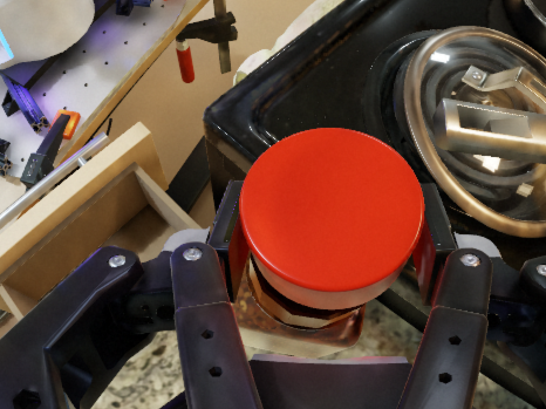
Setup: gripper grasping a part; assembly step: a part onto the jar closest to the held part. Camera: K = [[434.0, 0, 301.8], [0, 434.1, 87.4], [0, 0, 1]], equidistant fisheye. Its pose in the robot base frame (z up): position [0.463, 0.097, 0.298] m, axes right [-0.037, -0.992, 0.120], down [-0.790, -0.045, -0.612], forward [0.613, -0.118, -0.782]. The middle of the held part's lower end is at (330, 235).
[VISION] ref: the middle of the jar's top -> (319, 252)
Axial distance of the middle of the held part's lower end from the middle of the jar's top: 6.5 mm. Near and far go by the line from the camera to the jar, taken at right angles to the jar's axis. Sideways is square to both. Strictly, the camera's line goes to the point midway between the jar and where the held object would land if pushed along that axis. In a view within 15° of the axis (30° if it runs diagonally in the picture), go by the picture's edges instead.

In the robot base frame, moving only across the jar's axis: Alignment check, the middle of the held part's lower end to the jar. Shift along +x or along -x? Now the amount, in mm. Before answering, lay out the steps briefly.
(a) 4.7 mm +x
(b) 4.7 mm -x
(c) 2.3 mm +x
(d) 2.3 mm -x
Move right ≈ -0.1 mm, along [-0.52, -0.86, 0.00]
Move to the far side ≈ -5.5 mm, along [0.86, -0.52, 0.00]
x: -0.1 × -0.52 + -5.5 × 0.86 = -4.7 mm
=> b
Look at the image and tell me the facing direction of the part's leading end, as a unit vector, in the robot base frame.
[-0.03, -0.16, -0.99]
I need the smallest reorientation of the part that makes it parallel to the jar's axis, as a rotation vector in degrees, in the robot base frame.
[9, -2, 0]
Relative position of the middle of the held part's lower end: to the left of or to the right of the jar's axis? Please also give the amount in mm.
right, 0.1 mm
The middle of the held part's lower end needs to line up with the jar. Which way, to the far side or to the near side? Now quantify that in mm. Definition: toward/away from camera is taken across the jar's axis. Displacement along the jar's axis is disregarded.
near side, 5.5 mm
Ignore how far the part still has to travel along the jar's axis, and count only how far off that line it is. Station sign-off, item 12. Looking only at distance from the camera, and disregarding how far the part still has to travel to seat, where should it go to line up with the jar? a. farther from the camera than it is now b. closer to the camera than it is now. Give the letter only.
b
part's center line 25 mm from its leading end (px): (332, 206)
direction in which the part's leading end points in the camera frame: [0.04, 0.63, 0.77]
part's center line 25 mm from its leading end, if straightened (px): (345, 208)
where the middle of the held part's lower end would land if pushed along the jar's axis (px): (327, 240)
